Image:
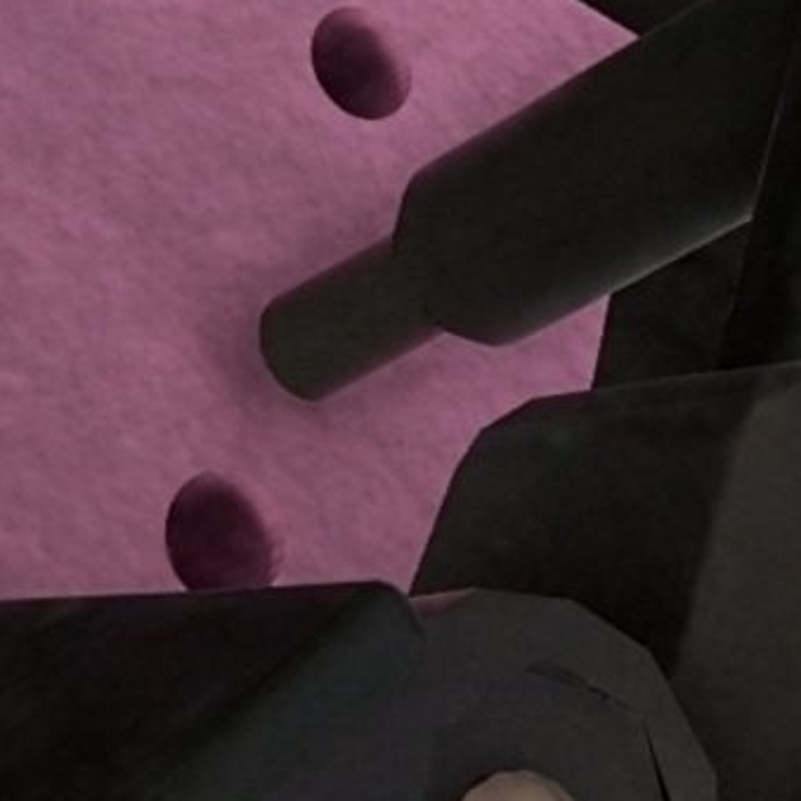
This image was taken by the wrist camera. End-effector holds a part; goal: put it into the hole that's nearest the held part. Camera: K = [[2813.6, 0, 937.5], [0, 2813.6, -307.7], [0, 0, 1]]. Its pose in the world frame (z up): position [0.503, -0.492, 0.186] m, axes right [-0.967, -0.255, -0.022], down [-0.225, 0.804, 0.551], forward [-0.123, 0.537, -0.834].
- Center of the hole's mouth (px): (225, 537)
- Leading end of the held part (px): (304, 345)
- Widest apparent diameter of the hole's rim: 141 px
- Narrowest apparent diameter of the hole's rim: 119 px
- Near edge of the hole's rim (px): (170, 566)
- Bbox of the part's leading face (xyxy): [258, 290, 350, 402]
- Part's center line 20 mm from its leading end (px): (572, 196)
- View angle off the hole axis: 34°
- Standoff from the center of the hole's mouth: 5.6 mm
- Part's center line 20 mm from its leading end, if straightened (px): (538, 225)
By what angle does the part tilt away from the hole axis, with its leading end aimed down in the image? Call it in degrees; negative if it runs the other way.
2
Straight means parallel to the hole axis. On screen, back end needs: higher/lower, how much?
Lower, 2°
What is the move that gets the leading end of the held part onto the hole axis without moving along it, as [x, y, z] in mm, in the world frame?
[-1.1, 3.0, 8.0]
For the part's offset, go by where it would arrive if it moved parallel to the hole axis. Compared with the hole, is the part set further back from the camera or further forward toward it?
Further back
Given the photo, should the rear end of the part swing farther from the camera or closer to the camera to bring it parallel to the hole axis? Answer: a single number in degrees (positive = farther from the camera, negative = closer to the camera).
-8
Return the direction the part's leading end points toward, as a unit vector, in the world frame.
[0.56, 0.82, -0.11]
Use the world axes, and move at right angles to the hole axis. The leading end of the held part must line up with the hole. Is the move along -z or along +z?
+z
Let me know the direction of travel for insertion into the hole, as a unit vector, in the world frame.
[0.50, 0.83, -0.24]
